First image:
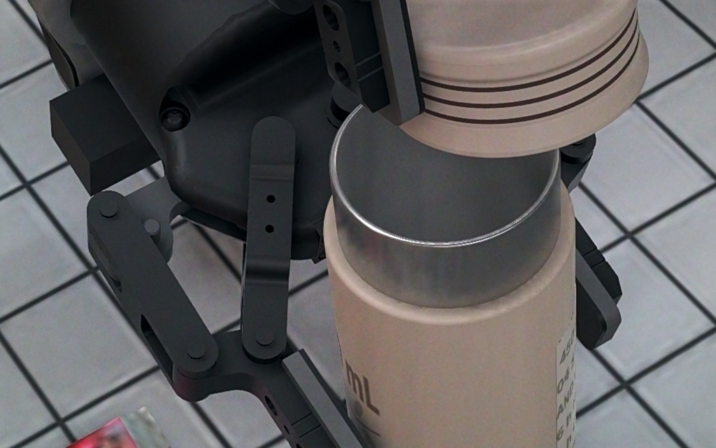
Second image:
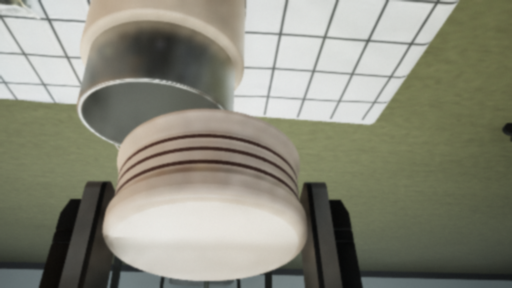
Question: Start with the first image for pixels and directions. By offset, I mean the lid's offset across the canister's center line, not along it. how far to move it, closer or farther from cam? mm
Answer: closer, 10.4 mm
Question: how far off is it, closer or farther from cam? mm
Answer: farther, 10.4 mm
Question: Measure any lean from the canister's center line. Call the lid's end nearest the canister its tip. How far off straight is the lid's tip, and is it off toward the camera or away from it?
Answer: 10.3°, toward the camera
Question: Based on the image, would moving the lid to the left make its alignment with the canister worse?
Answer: No
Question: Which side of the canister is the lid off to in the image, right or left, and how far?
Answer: Right, 18.1 mm
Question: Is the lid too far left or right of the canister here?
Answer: right
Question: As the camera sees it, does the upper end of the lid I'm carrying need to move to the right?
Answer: Yes
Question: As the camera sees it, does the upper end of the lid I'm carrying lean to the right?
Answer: No
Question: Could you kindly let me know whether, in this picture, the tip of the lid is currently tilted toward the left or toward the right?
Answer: The tip is tilted toward the right.
